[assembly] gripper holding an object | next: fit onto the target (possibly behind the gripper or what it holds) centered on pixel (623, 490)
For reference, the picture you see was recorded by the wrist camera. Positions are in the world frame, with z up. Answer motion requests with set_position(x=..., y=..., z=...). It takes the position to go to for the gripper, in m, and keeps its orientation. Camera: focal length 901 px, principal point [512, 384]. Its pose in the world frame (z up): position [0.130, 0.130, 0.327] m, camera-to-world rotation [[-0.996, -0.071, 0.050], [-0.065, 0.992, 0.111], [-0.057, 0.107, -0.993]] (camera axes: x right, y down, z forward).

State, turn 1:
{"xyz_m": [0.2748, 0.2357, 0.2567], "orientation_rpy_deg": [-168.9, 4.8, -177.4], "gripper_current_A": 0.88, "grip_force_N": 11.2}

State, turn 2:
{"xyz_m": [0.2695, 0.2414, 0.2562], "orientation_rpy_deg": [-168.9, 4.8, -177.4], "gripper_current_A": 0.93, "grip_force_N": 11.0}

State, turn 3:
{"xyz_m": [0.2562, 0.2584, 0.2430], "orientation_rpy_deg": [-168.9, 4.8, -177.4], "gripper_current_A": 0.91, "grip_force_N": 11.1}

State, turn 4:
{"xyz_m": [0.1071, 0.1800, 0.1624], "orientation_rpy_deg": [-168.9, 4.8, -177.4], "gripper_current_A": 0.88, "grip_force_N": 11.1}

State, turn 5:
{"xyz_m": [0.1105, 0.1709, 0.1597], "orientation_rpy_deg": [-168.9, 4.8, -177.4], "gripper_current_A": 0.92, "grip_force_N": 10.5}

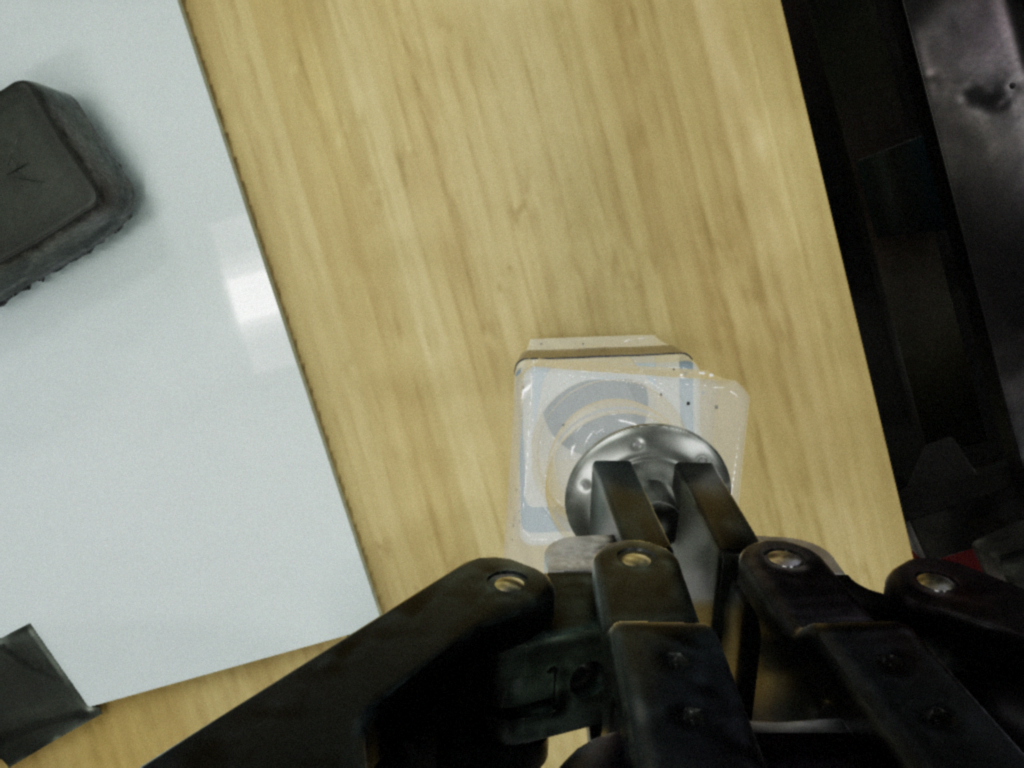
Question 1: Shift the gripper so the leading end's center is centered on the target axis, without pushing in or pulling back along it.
set_position(x=0.1145, y=0.1716, z=0.1597)

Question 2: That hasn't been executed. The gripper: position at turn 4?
[0.1071, 0.1800, 0.1624]

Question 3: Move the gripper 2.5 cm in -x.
set_position(x=0.0855, y=0.1709, z=0.1597)
